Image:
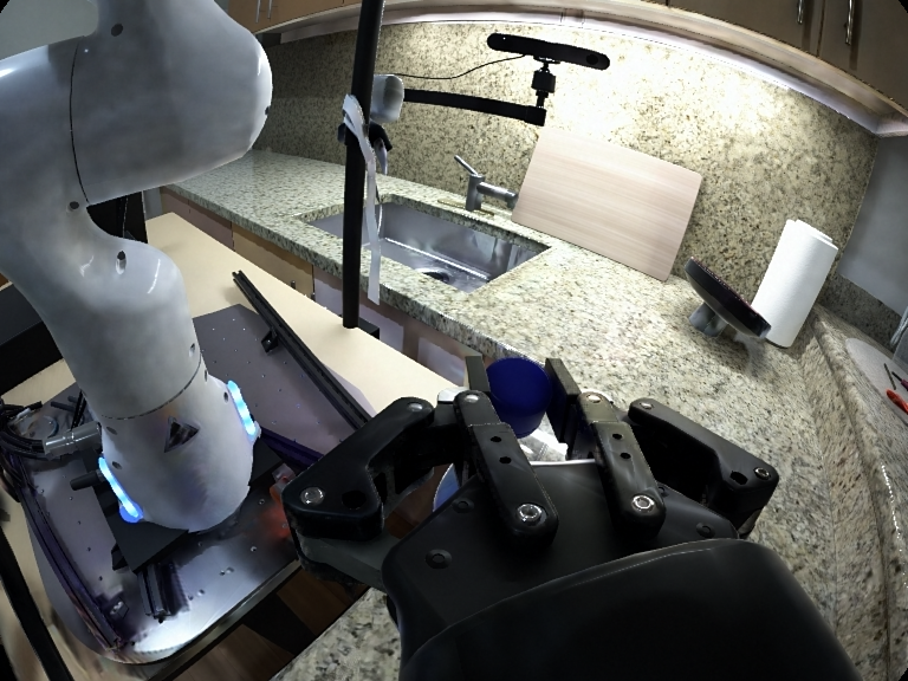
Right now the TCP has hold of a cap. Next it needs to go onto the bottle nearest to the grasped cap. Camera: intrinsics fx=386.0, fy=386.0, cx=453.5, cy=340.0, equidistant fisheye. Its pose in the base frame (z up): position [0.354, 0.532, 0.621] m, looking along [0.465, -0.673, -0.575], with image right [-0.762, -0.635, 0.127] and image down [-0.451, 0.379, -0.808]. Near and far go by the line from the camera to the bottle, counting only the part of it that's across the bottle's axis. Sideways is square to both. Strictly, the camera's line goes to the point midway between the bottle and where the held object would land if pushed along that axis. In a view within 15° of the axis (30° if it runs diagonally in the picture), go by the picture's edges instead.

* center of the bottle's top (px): (522, 439)
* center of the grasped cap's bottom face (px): (510, 410)
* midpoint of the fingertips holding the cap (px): (510, 377)
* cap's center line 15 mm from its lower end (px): (515, 391)
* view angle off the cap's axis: 35°
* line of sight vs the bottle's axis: 43°
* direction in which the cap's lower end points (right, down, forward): [-0.04, 0.69, 0.73]
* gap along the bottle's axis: 14 mm
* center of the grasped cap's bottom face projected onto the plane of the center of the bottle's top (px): (503, 430)
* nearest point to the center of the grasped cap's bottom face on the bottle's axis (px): (530, 419)

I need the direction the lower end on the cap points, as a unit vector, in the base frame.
[0.06, -0.20, -0.98]

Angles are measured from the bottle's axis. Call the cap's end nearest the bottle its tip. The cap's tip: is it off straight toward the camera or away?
Away, by 12°.

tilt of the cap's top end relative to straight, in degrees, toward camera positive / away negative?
+12°

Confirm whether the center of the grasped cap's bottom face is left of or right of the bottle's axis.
left

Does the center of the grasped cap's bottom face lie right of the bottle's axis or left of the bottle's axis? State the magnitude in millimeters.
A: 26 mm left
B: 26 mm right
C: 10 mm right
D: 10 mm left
D

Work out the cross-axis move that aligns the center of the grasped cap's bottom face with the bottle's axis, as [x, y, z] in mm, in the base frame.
[-9.8, -1.9, 0.0]

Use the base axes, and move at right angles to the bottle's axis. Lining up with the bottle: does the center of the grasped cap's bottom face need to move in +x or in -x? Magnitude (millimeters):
10 mm -x

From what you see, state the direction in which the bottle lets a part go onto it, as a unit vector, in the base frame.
[0.00, 0.00, -1.00]

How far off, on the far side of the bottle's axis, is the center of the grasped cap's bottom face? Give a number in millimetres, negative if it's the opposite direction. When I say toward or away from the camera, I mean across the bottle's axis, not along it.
1

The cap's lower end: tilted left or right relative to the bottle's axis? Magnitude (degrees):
0°

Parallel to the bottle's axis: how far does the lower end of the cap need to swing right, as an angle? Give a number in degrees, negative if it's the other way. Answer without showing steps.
0
